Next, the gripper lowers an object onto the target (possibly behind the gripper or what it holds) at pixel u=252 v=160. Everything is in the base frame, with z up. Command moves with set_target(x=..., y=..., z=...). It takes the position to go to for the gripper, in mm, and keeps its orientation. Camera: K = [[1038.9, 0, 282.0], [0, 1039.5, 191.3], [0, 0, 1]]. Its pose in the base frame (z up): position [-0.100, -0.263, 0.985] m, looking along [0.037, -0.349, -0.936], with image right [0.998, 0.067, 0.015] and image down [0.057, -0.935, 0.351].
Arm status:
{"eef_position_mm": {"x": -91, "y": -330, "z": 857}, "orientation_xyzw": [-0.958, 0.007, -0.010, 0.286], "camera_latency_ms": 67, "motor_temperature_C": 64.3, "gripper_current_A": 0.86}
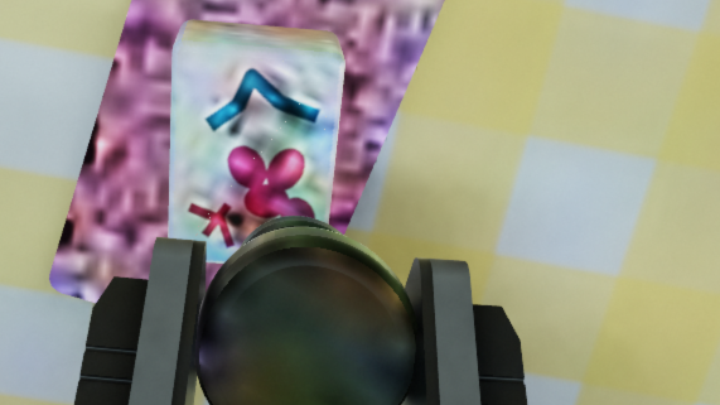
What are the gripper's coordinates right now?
{"x": -91, "y": -330, "z": 857}
